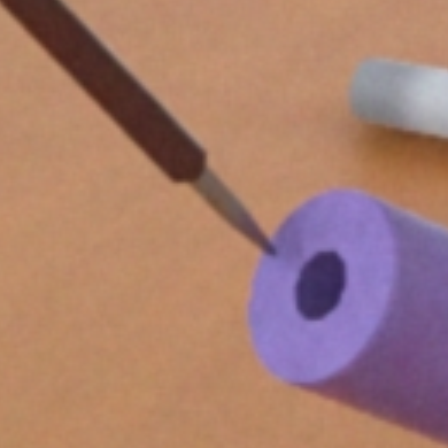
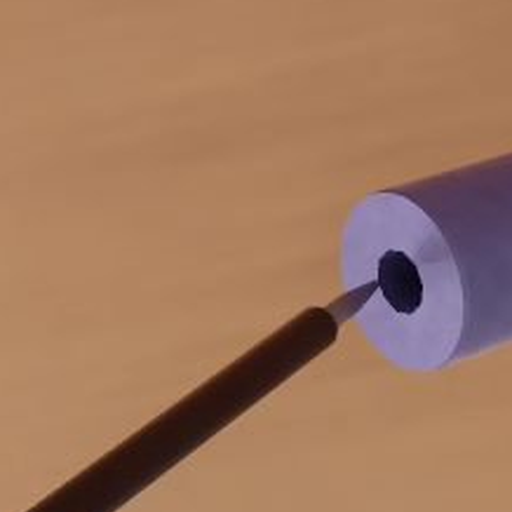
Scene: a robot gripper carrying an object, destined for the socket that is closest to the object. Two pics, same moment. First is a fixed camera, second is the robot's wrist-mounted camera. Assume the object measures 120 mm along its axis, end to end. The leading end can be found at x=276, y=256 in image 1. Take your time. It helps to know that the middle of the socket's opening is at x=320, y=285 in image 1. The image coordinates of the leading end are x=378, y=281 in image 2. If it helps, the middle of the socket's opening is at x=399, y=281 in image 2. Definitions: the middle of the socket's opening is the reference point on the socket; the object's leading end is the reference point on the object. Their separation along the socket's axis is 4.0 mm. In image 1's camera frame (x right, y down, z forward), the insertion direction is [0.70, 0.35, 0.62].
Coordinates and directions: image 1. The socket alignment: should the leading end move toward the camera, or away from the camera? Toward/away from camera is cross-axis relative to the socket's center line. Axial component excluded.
Toward

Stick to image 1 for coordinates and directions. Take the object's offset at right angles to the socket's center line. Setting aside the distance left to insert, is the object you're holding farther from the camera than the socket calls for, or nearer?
Farther

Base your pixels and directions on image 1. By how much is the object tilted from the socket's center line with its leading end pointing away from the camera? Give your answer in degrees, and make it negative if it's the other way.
-10

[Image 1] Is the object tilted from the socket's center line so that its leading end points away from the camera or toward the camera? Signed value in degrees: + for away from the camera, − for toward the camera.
-10

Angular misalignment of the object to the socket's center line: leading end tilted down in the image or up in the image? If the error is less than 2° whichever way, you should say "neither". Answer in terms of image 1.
Down

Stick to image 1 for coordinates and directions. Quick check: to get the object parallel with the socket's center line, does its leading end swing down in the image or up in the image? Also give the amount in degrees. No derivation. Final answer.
Up, 20°
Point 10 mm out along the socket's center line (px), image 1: x=236, y=250
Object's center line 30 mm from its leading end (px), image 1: x=50, y=21
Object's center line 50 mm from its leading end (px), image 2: x=75, y=508
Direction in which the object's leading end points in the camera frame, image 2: [0.51, -0.22, 0.83]
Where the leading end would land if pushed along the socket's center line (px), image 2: x=411, y=271
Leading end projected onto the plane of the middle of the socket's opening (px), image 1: x=309, y=270

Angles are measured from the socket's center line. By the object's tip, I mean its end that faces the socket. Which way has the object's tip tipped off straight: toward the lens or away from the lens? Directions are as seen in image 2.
Away from the lens, by 20°.
